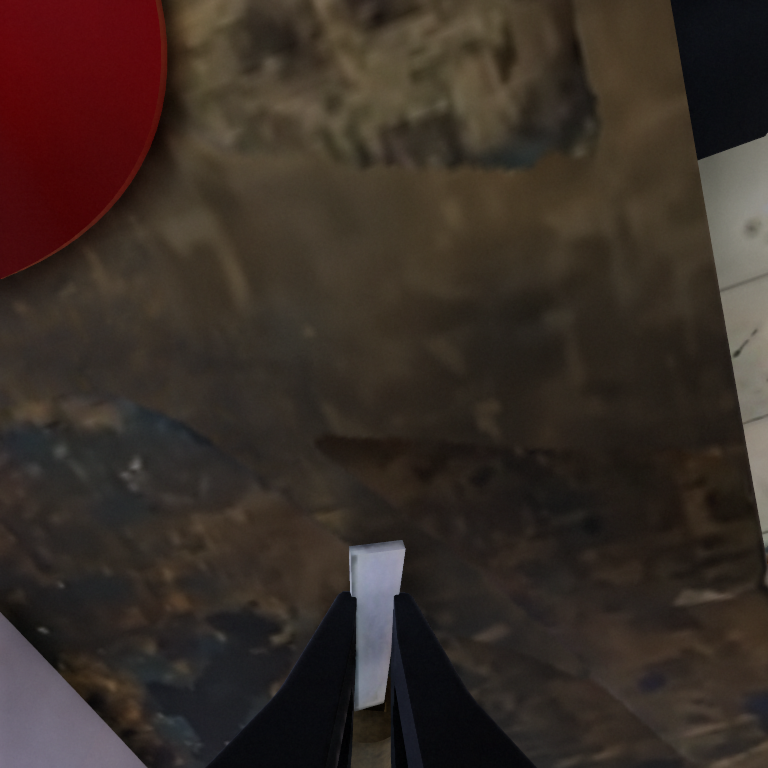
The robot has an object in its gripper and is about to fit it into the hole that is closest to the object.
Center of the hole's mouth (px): (364, 702)
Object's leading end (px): (368, 704)
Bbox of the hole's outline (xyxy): [342, 694, 386, 711]
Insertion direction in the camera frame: [-0.11, 0.93, 0.36]
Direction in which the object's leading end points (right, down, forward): [-0.05, 0.92, 0.38]
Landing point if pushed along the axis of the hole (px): (367, 710)
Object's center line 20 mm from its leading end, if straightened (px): (378, 624)

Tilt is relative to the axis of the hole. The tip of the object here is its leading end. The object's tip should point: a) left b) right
a

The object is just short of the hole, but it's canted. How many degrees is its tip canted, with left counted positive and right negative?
-3°

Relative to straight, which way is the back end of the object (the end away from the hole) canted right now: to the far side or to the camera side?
Camera side

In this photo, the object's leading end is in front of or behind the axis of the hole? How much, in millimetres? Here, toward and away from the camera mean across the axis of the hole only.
In front, 1.6 mm

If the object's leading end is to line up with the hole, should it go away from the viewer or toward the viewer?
Away

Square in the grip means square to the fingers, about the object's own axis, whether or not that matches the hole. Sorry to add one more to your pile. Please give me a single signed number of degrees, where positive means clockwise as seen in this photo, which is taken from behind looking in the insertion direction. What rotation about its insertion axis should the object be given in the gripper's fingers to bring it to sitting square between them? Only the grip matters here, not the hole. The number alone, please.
11

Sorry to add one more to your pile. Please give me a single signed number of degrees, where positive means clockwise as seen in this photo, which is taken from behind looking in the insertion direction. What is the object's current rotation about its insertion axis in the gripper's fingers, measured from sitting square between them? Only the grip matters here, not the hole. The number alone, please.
-11

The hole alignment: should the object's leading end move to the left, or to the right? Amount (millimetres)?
Left, 0.7 mm

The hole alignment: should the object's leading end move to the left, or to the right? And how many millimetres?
Left, 0.7 mm

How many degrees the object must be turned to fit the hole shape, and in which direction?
12° clockwise

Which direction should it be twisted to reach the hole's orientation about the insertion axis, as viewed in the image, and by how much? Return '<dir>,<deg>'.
clockwise,12
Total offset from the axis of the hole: 1.7 mm
